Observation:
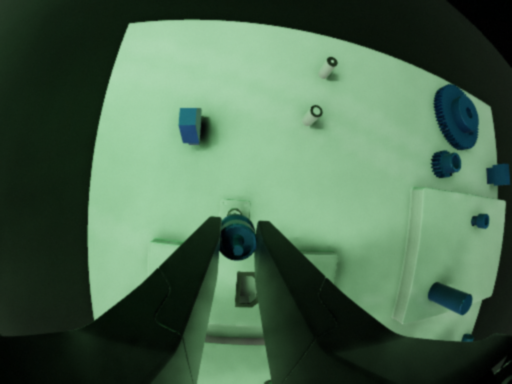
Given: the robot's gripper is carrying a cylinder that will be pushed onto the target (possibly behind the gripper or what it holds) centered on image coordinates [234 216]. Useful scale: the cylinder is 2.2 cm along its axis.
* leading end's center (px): [236, 231]
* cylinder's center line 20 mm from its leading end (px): [237, 247]
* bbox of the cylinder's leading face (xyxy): [217, 213, 254, 248]
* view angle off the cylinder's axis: 15°
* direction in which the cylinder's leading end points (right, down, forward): [-0.10, -0.11, 0.99]
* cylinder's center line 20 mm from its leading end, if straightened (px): [236, 240]

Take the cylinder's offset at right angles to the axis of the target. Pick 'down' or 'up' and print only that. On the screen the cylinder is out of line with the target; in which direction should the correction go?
up

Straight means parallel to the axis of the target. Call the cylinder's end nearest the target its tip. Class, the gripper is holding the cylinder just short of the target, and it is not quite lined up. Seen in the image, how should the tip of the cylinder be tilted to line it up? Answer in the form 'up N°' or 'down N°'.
down 7°
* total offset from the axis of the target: 3.2 mm
